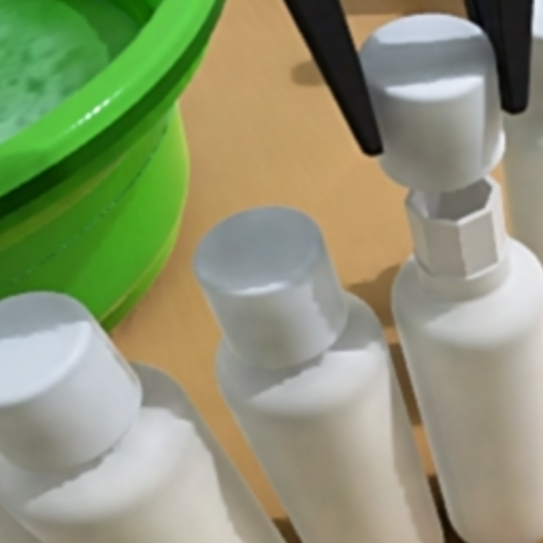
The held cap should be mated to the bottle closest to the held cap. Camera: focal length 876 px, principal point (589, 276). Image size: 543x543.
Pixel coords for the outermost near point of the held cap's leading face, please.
(448, 192)
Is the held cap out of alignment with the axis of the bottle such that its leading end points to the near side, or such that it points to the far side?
far side
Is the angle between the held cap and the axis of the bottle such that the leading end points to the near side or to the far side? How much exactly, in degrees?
5° to the far side
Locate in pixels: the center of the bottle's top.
(452, 194)
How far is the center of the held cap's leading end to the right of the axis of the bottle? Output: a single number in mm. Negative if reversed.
-1
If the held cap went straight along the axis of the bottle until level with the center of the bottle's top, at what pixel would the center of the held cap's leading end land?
(449, 195)
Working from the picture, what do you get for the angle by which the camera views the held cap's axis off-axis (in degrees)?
47
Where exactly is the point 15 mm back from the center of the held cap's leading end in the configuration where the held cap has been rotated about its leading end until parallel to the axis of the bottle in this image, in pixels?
(429, 83)
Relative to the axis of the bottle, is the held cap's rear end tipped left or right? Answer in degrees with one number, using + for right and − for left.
0
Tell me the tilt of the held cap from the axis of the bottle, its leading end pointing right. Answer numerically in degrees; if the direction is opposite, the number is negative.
0
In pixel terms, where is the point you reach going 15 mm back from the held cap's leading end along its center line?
(430, 87)
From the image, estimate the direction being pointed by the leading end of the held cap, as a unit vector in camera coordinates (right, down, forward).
[-0.01, 0.62, 0.79]
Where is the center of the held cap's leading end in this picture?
(440, 147)
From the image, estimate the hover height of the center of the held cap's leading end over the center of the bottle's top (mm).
12
